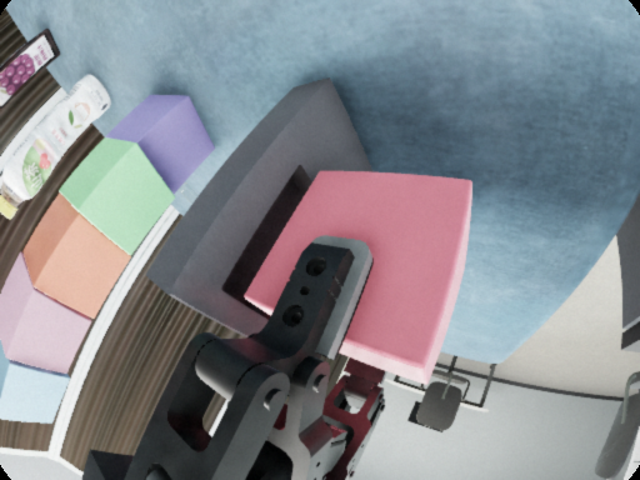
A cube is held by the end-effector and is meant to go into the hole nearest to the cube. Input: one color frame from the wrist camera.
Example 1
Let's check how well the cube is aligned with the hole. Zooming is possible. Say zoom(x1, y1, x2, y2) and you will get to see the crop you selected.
zoom(180, 40, 510, 370)
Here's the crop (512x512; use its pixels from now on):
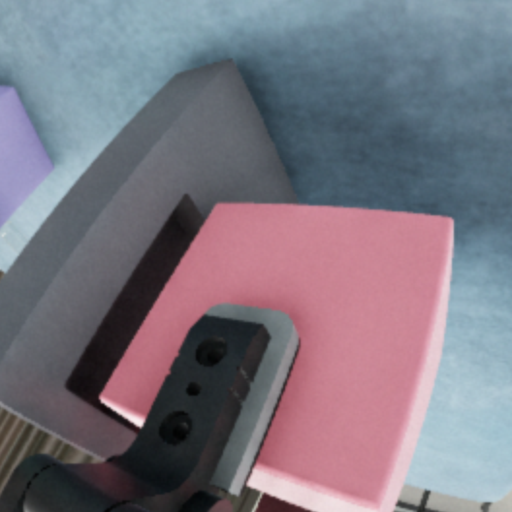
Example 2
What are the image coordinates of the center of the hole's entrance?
(189, 343)
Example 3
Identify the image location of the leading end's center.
(210, 350)
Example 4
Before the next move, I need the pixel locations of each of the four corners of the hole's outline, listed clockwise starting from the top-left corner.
(186, 191), (266, 315), (194, 466), (63, 386)
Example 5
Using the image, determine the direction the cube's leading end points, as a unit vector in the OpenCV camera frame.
[-0.82, -0.18, 0.54]
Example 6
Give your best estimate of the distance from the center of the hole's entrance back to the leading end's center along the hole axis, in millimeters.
5.4 mm
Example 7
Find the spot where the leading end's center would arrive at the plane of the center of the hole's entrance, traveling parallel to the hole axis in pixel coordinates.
(197, 347)
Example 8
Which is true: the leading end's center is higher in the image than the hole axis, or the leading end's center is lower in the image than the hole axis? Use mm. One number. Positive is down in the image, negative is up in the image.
+0.8
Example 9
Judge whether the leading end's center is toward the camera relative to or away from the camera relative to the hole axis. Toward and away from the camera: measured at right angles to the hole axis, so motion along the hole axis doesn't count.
away
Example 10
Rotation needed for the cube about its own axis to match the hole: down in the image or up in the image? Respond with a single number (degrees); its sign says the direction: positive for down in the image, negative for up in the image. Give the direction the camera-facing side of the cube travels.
0
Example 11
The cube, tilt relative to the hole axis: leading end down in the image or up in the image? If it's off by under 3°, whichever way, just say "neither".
neither
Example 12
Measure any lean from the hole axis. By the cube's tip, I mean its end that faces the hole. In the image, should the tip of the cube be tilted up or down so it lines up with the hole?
down
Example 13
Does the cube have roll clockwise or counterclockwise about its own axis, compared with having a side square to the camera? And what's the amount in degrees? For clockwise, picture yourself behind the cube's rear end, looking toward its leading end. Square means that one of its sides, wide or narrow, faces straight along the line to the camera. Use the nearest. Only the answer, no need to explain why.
clockwise, 21°
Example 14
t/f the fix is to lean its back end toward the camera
true
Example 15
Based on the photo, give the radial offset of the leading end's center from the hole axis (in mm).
4.9 mm
